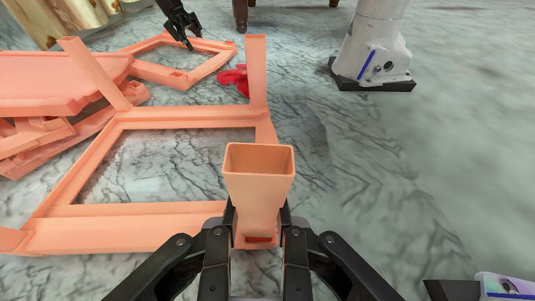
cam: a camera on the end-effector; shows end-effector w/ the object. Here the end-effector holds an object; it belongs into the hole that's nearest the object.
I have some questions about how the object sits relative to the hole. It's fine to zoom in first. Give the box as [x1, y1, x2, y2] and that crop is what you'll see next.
[200, 160, 300, 260]
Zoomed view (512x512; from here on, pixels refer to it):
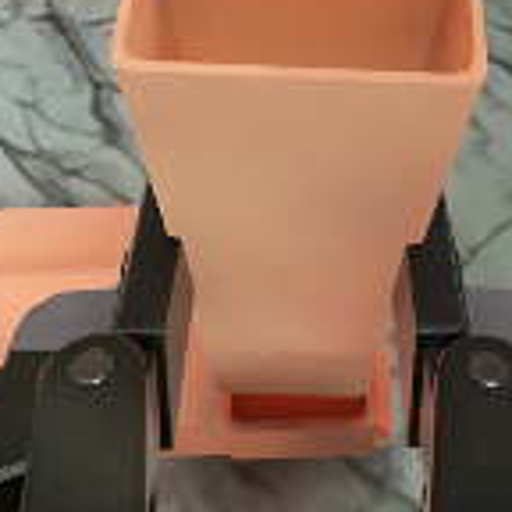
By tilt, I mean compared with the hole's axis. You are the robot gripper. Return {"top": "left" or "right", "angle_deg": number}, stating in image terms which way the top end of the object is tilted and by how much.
{"top": "right", "angle_deg": 3.2}
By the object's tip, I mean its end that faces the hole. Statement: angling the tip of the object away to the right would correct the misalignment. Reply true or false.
true
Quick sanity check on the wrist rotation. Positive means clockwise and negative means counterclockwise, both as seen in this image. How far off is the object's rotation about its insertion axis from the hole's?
2.7°
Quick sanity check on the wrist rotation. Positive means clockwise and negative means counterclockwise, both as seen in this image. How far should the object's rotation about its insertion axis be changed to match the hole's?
-2.7°
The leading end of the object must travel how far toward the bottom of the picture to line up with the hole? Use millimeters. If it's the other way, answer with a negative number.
5
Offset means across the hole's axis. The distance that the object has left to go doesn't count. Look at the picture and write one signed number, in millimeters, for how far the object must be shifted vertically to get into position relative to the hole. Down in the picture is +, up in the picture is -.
+5 mm
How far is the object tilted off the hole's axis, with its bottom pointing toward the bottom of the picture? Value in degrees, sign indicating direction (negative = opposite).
-1.5
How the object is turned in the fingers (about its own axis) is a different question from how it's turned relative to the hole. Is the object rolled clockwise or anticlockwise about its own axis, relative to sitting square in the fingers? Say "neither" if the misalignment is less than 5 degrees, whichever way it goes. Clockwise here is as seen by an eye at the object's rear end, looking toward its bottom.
neither
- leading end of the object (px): [293, 349]
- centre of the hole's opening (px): [294, 375]
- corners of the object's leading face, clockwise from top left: [224, 305], [366, 309], [365, 396], [216, 392]
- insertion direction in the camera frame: [0.00, 0.62, 0.78]
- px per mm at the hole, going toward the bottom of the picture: 4.4
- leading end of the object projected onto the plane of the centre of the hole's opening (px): [294, 353]
